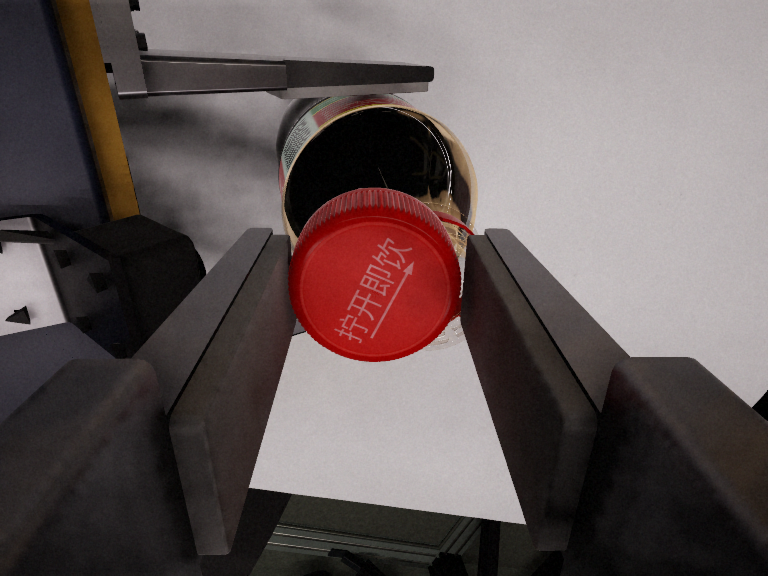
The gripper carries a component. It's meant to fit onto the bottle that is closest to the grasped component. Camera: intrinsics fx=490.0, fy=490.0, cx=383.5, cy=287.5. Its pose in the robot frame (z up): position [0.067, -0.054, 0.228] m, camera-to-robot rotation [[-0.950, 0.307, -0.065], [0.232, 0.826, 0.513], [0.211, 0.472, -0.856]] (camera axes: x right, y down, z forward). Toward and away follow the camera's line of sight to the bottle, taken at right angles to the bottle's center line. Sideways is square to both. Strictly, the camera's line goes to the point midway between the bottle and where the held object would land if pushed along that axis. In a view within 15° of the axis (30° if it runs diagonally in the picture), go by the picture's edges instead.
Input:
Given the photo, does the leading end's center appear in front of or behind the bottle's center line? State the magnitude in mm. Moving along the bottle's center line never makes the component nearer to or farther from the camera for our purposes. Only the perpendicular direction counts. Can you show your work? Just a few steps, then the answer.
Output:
Leading end at [374, 264], bottle at [440, 302]
Gap along the axis ≈ 2.8 mm
Pushed straight on, it lands at [371, 258]
Its miss has a component of 72.0 px toward the viewer
Scale that way ≈ 4.19 px/mm
Offset = 72.0 / 4.19 = 17.2 mm
=> 17.2 mm in front
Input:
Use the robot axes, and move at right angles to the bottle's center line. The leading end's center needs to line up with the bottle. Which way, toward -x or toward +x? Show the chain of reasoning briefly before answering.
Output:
Move to the right ≈ 7.9 mm, along [-0.98, -0.22, 0.00]
Move away from the viewer ≈ 17.2 mm, along [-0.22, 0.98, 0.00]
x: 7.9 × -0.98 + 17.2 × -0.22 = -11.5 mm
=> -x
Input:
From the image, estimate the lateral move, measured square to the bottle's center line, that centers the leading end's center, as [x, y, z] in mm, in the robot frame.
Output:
[-11.4, 15.1, 0.0]
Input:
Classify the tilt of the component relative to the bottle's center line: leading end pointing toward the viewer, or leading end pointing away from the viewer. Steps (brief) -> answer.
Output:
Leading end at [374, 264]
10 mm back along its center line: [374, 287]
If it were straight, that would be at [385, 289]
The difference has a component of 6.7 px toward the viewer
At about 5.0 px/mm, that's 6.7 / 5.0 = 1.3 mm
Its back end leans asin(1.3 / 10) = 7° that way, so its leading end points away from the viewer
=> Away
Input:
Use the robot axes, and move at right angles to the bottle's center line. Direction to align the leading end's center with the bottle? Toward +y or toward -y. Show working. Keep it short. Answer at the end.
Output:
Move to the right ≈ 7.9 mm, along [-0.98, -0.22, 0.00]
Move away from the viewer ≈ 17.2 mm, along [-0.22, 0.98, 0.00]
y: 7.9 × -0.22 + 17.2 × 0.98 = 15.1 mm
=> +y
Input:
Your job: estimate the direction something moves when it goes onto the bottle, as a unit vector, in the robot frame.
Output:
[0.00, 0.00, -1.00]
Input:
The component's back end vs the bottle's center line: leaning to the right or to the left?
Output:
Left
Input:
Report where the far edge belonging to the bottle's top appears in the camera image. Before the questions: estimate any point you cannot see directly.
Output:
[461, 343]
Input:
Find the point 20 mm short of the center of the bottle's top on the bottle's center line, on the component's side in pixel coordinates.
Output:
[475, 359]
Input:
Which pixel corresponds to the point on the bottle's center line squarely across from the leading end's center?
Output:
[444, 309]
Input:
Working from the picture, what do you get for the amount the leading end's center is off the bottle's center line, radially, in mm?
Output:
18.9
